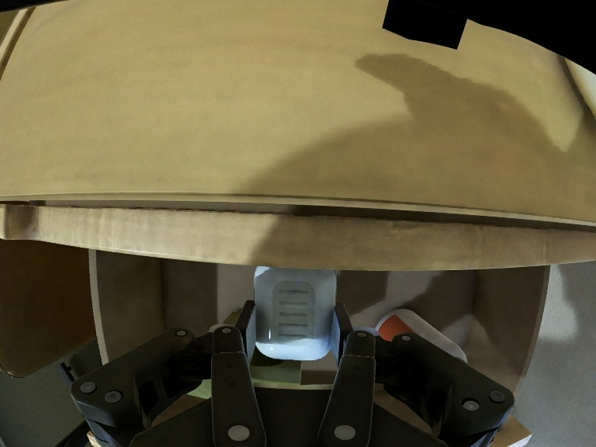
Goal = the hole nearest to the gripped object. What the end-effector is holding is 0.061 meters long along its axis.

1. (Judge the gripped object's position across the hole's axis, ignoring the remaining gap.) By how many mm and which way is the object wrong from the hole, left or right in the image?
27.4 mm right

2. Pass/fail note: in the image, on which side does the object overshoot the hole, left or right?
Right

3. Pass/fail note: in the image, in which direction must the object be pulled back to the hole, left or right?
Left

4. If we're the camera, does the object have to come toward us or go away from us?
away from us

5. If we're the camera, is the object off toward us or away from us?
toward us

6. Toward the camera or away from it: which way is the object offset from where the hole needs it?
Toward

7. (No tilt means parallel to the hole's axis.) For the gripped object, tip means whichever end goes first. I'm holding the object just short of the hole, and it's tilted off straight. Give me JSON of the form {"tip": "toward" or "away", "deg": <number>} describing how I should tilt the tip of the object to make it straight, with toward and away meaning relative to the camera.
{"tip": "away", "deg": 4}

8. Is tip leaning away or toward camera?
toward
